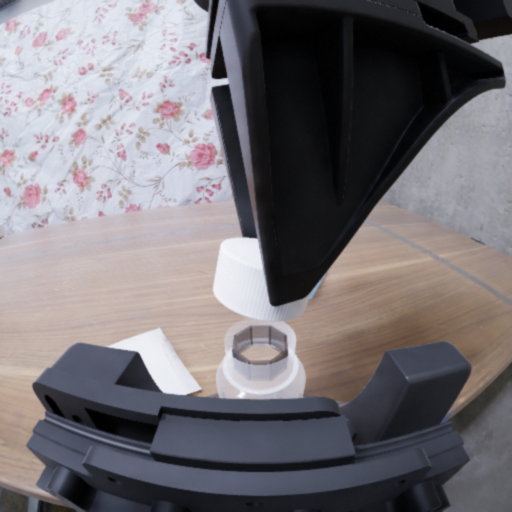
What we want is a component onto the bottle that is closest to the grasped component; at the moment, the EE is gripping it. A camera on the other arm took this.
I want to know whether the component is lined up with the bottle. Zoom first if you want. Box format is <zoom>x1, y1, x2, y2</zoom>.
<zoom>190, 240, 360, 410</zoom>
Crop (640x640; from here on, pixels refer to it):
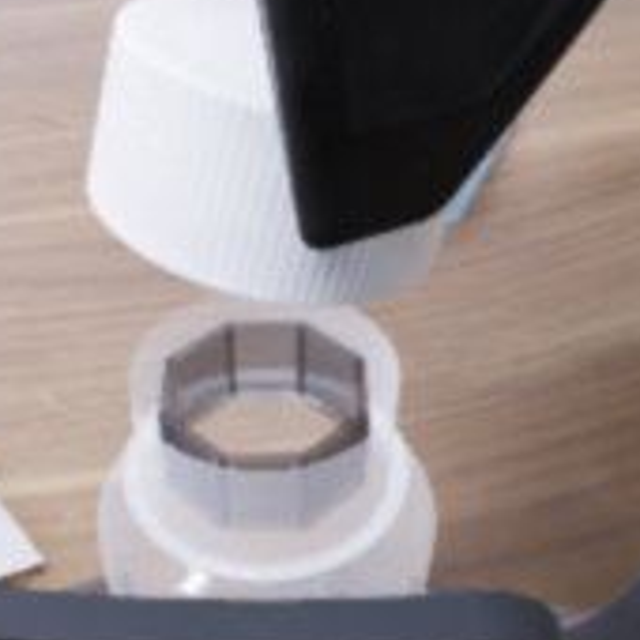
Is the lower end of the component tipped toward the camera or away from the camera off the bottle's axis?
toward
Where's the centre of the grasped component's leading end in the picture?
(263,208)
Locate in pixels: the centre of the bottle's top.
(264,385)
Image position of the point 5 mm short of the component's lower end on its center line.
(274,165)
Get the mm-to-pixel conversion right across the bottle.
8.4
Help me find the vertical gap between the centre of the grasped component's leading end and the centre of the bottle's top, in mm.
25.4 mm
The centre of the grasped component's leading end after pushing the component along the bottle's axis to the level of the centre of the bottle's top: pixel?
(265,385)
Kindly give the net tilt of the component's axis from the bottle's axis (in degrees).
14 degrees
